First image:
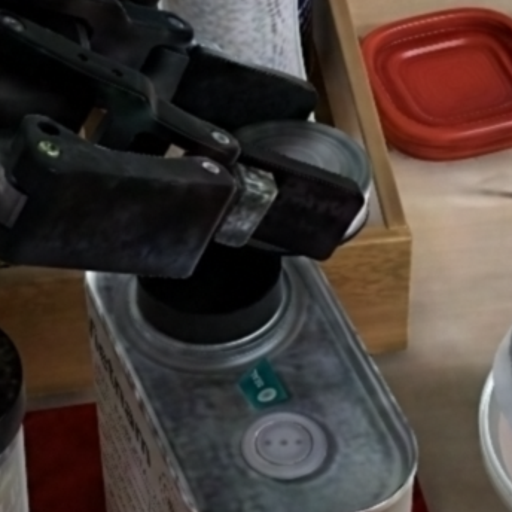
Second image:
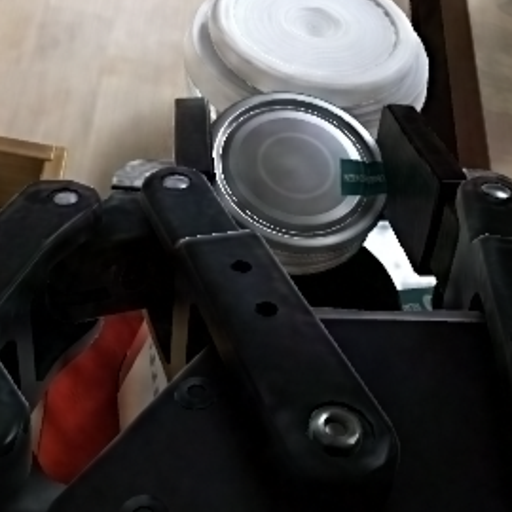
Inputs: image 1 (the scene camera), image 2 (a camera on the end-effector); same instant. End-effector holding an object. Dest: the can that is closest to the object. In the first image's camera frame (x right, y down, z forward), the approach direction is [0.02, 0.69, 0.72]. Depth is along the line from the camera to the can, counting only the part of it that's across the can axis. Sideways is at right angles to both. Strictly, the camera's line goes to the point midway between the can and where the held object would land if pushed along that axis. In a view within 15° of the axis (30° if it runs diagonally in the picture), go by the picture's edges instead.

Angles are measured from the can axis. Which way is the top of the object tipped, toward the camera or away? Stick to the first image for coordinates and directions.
away

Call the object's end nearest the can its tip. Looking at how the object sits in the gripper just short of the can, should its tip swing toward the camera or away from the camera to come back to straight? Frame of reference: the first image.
Its tip should swing 6° away from the camera.

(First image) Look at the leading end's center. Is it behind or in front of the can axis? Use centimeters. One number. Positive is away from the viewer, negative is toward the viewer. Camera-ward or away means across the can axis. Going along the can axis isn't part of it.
1.49

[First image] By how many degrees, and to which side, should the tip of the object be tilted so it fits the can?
2° to the right

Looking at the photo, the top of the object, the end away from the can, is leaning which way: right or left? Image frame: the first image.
right

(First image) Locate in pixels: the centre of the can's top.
(208, 263)

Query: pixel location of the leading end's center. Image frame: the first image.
(287, 205)

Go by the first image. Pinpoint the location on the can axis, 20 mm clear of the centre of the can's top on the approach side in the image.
(206, 208)

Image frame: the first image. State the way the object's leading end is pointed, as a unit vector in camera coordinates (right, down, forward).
[-0.01, 0.77, 0.64]

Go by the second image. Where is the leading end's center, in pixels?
(283, 194)

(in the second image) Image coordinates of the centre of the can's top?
(325, 302)

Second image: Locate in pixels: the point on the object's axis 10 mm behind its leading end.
(293, 171)

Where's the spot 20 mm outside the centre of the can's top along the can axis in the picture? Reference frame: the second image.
(360, 269)

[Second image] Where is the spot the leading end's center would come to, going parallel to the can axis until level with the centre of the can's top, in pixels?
(276, 205)

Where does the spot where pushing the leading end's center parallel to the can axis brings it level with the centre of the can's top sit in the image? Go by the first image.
(287, 221)

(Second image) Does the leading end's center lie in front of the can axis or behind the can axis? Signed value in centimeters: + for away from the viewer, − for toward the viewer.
1.13
